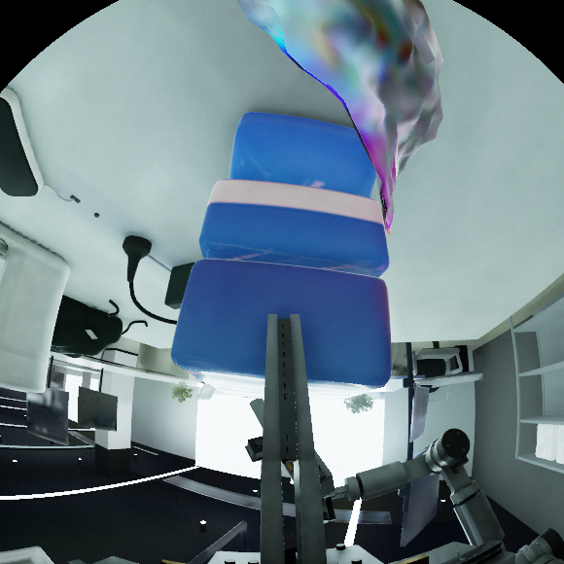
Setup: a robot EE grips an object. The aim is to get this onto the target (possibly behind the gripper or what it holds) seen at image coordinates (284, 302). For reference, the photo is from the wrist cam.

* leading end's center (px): (285, 315)
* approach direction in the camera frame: [0.04, -0.97, 0.25]
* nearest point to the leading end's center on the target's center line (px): (284, 315)
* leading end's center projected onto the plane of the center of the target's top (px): (285, 301)
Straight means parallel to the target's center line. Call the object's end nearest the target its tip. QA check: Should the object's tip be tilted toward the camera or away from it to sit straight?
The tip should be tilted 4° toward the camera.
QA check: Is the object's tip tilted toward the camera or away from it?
The tip is tilted 4° away from the camera.
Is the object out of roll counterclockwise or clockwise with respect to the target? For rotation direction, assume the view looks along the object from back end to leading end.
counterclockwise
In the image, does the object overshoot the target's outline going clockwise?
No.
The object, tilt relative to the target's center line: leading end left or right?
right
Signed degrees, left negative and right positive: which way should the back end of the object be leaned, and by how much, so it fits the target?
+3°
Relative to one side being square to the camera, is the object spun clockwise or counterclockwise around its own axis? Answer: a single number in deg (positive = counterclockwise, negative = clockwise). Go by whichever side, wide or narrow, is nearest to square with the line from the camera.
0
